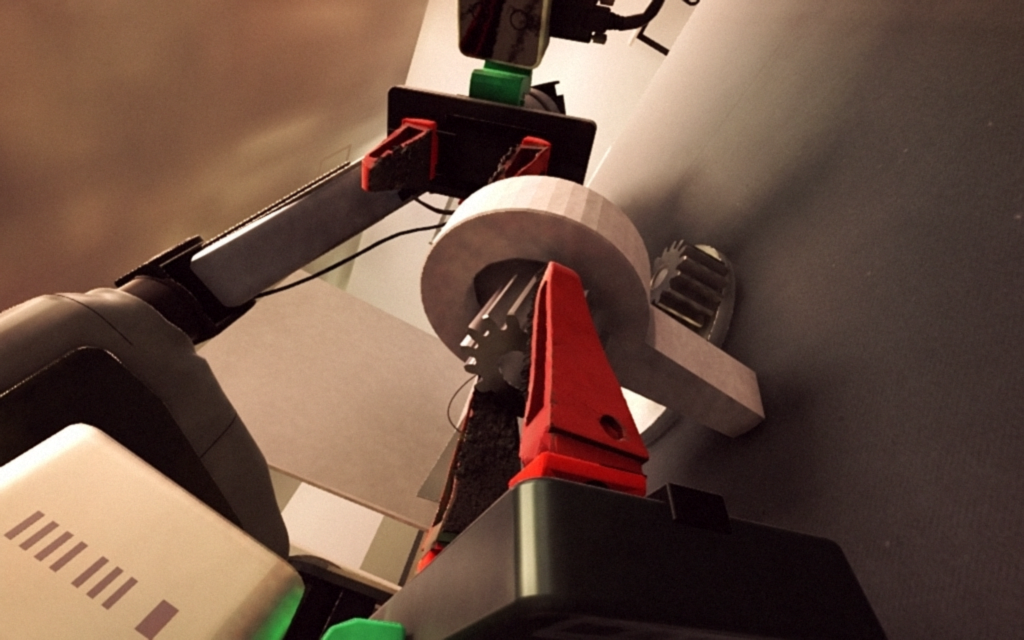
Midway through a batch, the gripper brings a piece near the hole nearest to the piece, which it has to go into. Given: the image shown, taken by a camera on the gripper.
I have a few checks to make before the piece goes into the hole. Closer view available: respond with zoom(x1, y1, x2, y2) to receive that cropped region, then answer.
zoom(350, 160, 700, 510)
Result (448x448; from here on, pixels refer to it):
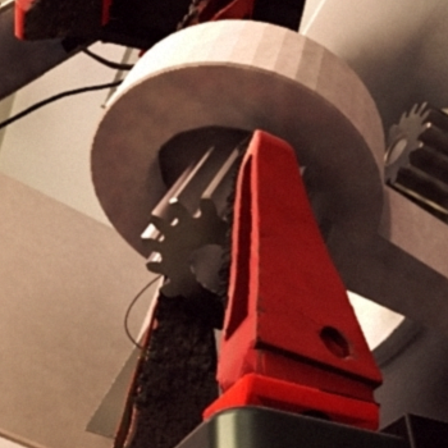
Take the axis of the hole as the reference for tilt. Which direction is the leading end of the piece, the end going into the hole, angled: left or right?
right
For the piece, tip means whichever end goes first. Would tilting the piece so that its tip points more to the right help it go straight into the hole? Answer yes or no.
no
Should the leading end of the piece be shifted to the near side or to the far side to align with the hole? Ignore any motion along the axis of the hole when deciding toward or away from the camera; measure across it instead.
Far side
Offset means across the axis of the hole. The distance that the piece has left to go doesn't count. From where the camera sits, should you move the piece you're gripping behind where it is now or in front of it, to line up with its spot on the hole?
Behind
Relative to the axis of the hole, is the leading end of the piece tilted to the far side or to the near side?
Far side
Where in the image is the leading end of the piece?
(254, 210)
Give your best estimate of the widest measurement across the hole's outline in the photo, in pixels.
172 px
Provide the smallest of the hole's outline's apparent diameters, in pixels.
128 px
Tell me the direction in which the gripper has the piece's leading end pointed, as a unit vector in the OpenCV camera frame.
[0.38, -0.56, 0.74]
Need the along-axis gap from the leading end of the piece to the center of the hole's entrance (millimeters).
3.8 mm
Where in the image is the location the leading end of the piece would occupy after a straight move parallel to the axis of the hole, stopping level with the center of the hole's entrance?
(257, 201)
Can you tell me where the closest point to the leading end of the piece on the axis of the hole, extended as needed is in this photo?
(225, 207)
